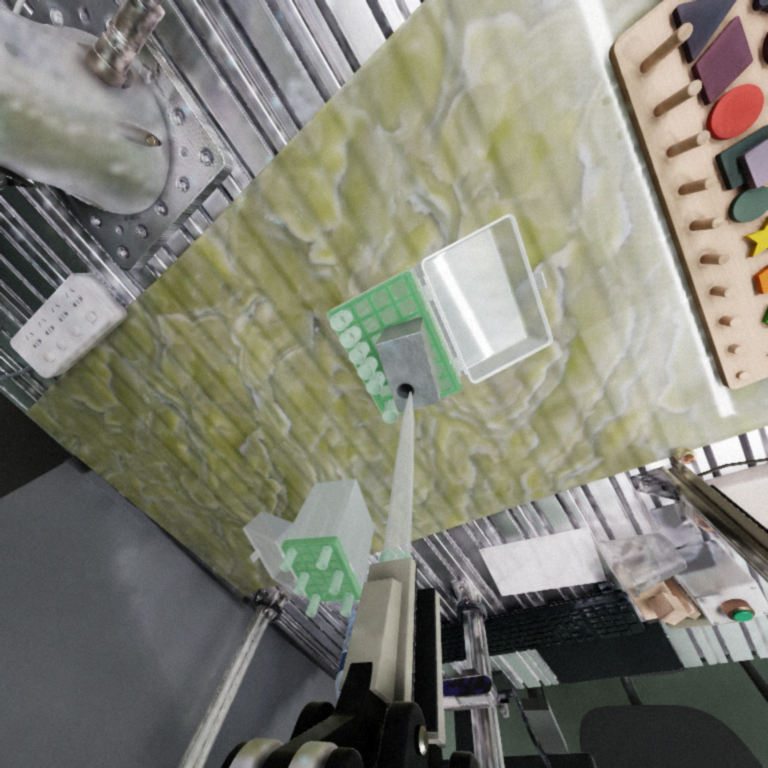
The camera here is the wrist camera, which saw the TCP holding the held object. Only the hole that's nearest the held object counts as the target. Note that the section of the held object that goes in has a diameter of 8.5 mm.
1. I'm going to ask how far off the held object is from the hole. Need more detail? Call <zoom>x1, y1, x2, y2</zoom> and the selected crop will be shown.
<zoom>350, 340, 450, 440</zoom>
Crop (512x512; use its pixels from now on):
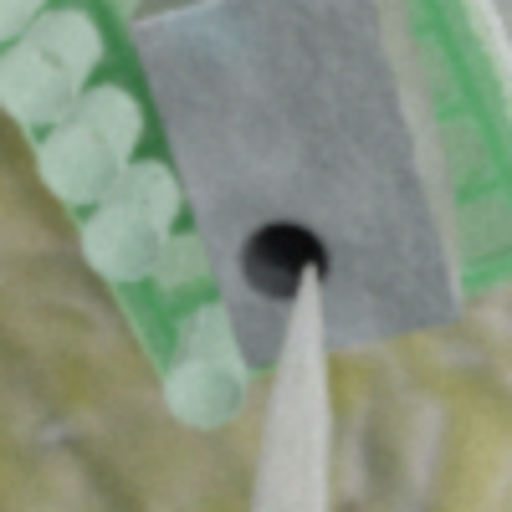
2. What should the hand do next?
Tilt the held object's back end 6° toward the viewer, pivoting on its leading end. Move the held object 0.0040 m to the left. Then guide it straight in.
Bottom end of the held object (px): x=310, y=269
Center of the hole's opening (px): x=284, y=261
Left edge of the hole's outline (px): x=243, y=254
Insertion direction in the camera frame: [0.14, -0.39, 0.91]
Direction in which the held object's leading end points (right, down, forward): [0.12, -0.50, 0.86]
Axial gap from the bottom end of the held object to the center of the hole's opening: 0.0024 m
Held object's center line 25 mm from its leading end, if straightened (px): x=299, y=347
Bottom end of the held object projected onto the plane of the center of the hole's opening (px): x=311, y=262
